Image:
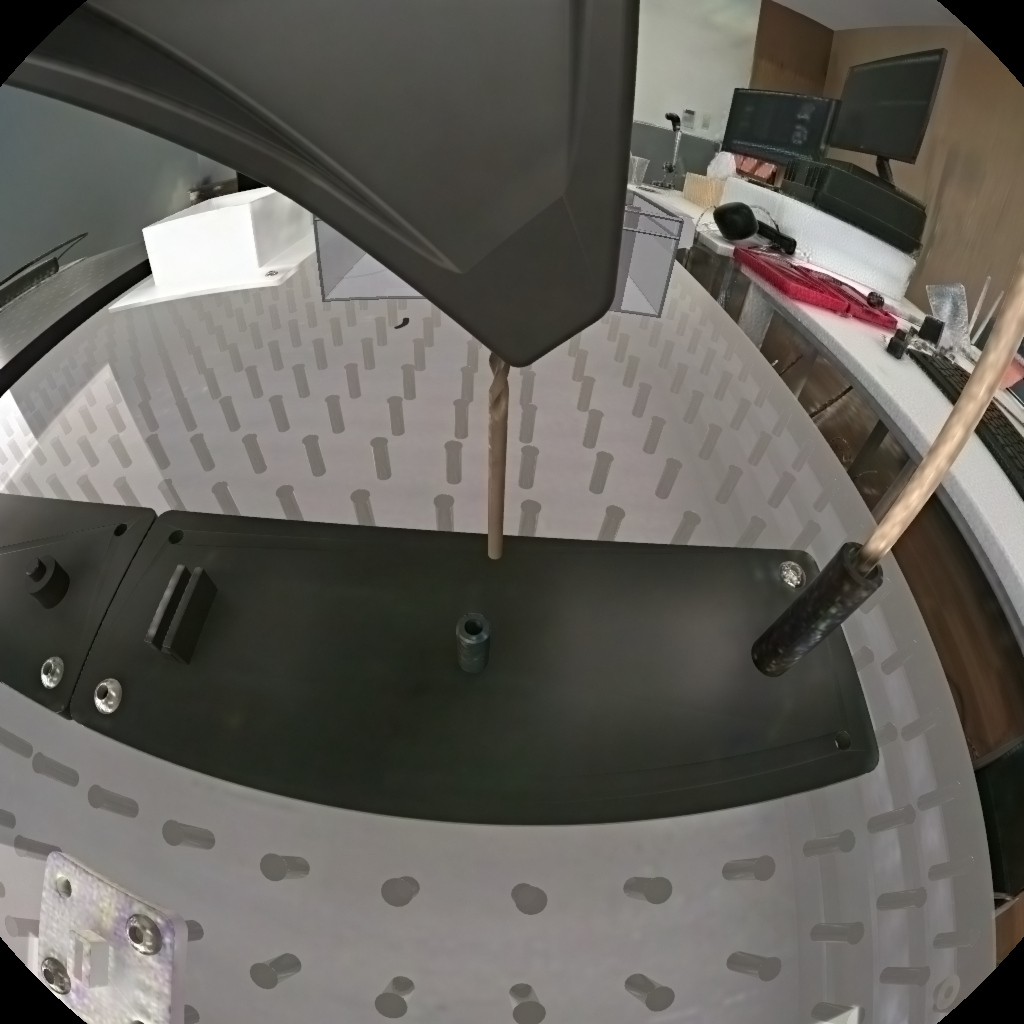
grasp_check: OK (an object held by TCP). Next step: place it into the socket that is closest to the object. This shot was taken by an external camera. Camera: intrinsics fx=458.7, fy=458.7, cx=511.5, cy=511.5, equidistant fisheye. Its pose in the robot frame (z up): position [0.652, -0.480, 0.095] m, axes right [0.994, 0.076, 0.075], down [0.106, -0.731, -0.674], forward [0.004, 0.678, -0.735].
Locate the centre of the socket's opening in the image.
(473, 627)

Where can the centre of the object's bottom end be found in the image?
(495, 554)

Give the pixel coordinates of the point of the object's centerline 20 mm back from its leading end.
(496, 465)

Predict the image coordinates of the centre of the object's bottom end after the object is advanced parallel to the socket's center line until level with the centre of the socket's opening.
(491, 604)

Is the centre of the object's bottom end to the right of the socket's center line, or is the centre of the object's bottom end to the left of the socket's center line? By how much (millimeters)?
Right, 3.1 mm

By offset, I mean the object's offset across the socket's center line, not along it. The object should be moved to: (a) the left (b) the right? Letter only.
a

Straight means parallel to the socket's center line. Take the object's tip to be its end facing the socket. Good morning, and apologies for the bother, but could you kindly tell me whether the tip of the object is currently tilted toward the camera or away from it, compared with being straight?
Away

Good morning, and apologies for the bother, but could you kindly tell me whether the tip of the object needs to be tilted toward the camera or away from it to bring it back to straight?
Toward

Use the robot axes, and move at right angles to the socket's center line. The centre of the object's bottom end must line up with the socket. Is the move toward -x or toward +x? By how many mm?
-x, 2.7 mm

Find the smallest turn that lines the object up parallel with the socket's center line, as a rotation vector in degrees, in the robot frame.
[-2, 2, 0]

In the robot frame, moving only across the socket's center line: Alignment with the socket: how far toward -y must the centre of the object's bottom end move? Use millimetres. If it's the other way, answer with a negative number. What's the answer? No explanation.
5.4

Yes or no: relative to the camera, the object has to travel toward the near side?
Yes

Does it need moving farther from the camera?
No.

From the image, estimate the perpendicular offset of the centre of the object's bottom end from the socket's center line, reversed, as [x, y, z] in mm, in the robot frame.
[-2.7, -5.4, 0.0]
